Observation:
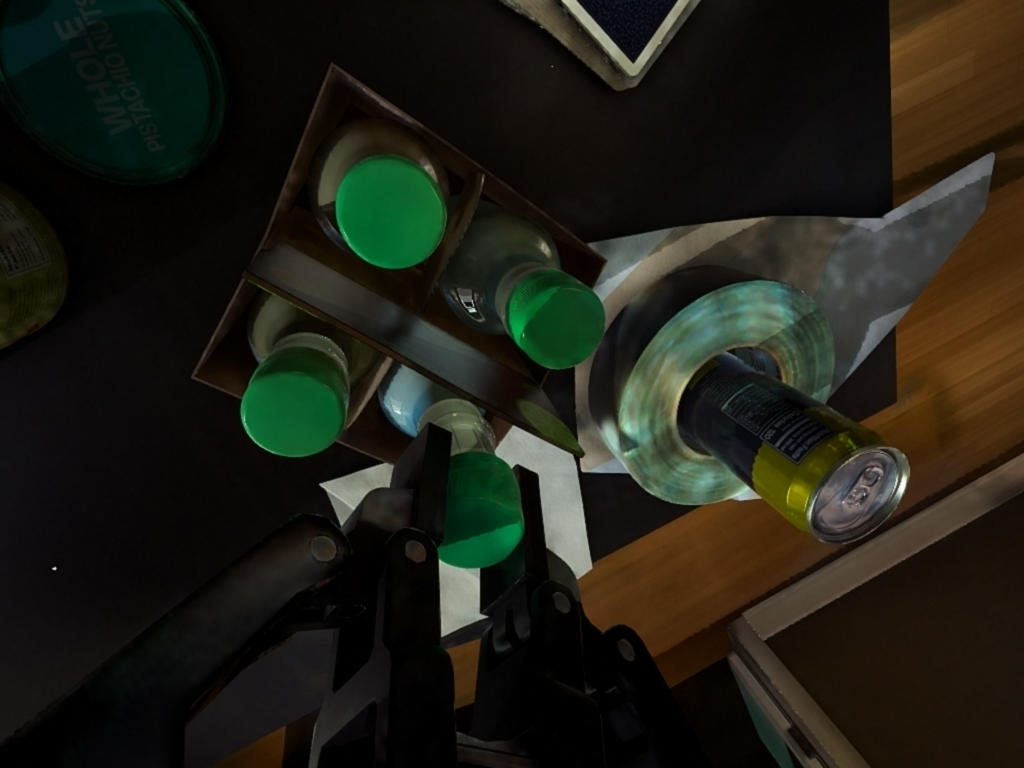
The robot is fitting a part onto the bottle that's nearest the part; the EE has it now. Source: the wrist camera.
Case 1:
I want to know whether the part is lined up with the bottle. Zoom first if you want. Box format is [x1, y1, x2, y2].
[370, 370, 540, 540]
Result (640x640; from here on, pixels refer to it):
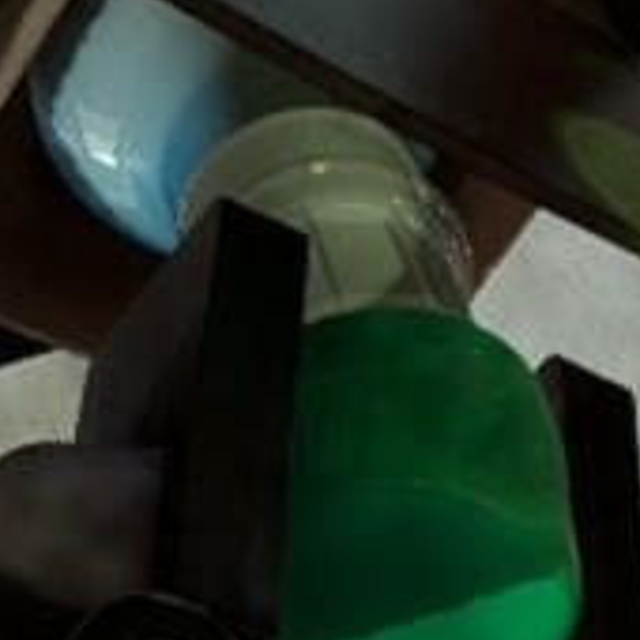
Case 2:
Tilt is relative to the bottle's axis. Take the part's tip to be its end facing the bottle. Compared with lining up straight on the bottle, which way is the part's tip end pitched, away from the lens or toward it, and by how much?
Toward the lens, 4°
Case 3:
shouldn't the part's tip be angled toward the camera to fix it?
no
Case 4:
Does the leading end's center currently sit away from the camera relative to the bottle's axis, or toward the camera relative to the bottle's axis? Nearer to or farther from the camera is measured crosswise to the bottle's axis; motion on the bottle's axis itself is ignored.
Toward
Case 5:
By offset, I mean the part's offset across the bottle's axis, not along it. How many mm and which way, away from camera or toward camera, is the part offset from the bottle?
4 mm toward the camera.
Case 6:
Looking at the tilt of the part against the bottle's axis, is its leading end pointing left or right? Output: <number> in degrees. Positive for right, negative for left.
10
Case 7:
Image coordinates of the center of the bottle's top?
(368, 399)
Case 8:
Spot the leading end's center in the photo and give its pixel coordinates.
(383, 439)
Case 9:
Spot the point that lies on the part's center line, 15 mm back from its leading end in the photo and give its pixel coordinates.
(393, 588)
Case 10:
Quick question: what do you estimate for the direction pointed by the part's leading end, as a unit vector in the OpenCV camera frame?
[-0.11, -0.50, 0.86]
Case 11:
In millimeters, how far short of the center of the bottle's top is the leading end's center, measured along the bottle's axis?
11 mm
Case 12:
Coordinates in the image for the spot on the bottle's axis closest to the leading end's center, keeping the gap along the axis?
(396, 481)
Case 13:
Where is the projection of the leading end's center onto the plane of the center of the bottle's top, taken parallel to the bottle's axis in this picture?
(355, 359)
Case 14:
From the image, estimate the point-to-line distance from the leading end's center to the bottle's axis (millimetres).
4 mm
